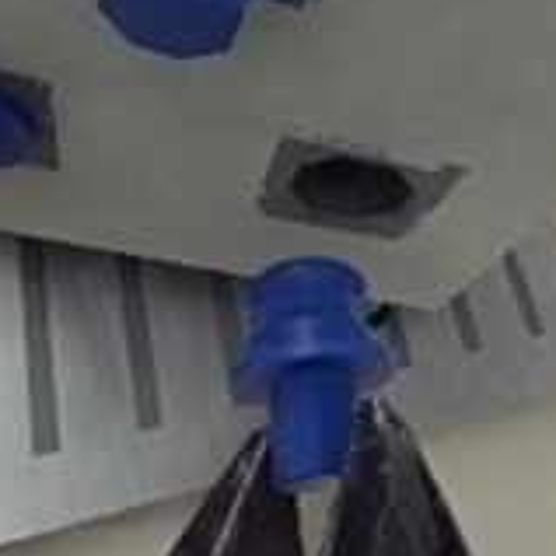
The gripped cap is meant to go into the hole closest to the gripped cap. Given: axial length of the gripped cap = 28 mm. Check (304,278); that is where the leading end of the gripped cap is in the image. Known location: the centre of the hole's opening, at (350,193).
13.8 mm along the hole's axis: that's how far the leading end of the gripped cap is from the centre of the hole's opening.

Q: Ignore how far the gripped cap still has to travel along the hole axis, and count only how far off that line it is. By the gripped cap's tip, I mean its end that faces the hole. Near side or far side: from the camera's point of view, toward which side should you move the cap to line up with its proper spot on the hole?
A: Near side
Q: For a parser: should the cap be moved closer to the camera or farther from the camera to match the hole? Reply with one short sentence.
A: It should be moved closer to the camera.
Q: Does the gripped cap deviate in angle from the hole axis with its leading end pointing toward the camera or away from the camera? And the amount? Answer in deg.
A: away, 2 deg
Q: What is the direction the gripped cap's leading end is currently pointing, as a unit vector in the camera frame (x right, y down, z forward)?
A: [-0.13, -0.82, 0.55]
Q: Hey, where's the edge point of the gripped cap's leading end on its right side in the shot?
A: (362,273)
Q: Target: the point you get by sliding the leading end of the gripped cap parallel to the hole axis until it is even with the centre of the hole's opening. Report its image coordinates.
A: (315,195)
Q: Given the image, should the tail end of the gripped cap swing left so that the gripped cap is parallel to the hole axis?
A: yes
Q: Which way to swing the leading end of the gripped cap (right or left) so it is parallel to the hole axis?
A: right
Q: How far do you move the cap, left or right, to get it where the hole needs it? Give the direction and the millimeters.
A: 5.4 mm right
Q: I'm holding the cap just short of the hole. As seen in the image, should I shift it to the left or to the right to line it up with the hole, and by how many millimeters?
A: To the right, 5.4 mm
